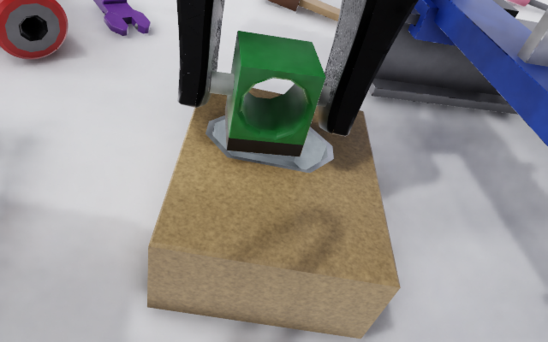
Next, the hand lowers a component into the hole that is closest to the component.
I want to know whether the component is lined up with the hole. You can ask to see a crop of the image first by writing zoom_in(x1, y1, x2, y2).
zoom_in(110, 0, 330, 220)
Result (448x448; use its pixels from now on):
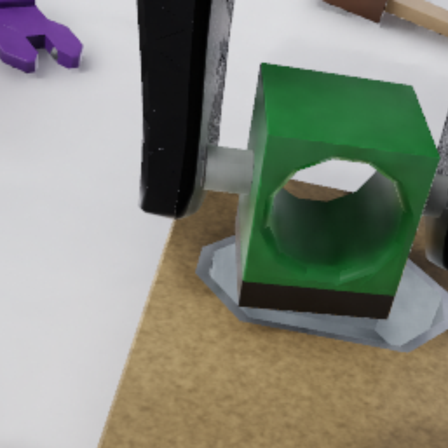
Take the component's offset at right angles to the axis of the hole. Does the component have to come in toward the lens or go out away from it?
out
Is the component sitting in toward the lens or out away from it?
in
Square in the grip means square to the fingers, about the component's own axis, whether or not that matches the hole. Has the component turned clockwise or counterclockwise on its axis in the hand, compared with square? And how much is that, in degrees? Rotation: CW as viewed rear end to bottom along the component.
Counterclockwise, 9°
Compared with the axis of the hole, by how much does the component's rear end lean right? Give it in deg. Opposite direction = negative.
0
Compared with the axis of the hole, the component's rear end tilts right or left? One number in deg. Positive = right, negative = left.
0
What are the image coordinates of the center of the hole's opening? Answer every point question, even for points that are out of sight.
(329, 285)
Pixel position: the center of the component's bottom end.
(308, 272)
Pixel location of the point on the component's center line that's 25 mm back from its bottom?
(343, 123)
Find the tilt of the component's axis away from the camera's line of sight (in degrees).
54°
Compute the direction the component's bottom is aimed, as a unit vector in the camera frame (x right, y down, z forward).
[-0.21, 0.73, 0.65]
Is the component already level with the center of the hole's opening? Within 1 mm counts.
No
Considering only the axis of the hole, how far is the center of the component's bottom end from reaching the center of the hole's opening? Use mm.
3.6 mm
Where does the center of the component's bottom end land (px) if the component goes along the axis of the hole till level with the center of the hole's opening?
(303, 290)
